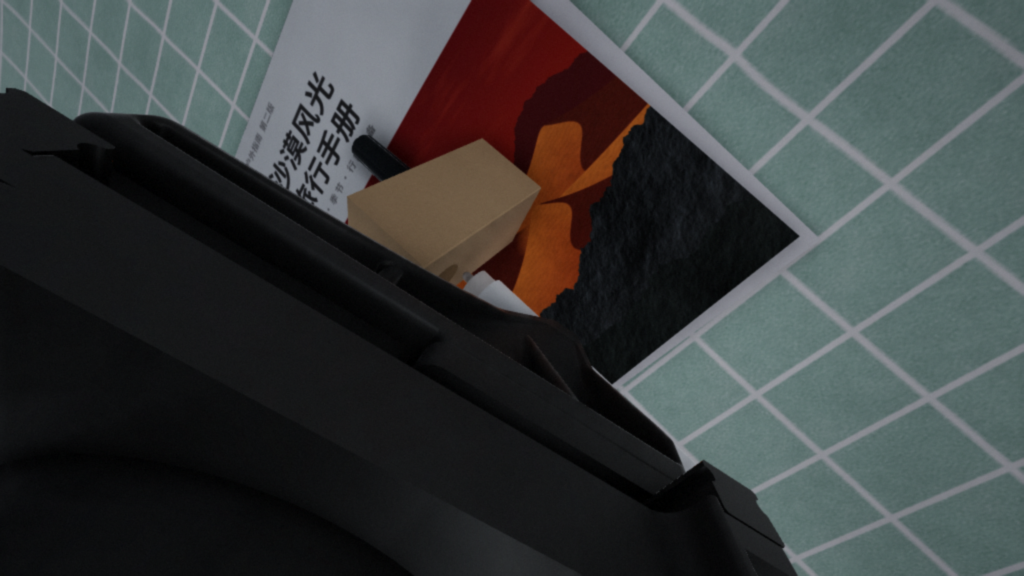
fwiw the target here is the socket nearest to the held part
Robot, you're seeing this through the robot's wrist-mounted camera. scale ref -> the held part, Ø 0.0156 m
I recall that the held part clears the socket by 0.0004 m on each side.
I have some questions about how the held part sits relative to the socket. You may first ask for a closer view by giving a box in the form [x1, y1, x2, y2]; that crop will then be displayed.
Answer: [400, 200, 530, 330]
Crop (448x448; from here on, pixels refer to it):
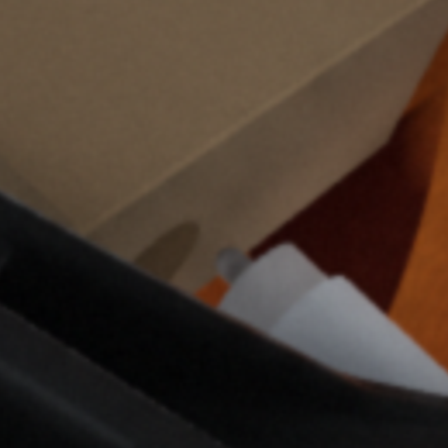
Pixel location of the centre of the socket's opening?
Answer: (148, 275)
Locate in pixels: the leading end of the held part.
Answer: (219, 251)
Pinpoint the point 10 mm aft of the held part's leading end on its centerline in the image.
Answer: (278, 308)
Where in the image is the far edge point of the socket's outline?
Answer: (163, 286)
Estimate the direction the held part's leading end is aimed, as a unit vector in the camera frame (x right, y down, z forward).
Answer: [-0.72, -0.66, 0.22]
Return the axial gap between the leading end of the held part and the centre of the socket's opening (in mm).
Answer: 3
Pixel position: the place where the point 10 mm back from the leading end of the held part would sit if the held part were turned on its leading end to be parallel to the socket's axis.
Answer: (281, 307)
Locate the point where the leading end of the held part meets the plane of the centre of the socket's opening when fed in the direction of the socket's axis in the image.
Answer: (200, 234)
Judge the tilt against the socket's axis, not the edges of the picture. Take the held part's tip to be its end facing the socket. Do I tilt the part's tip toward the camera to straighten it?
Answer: Yes.
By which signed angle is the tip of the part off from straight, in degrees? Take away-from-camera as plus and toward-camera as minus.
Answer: +6°
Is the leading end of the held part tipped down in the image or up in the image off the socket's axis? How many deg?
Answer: 1° up
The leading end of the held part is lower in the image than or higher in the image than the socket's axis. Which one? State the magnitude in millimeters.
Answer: 8 mm higher
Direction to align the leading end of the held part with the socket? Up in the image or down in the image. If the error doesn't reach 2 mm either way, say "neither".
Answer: Down
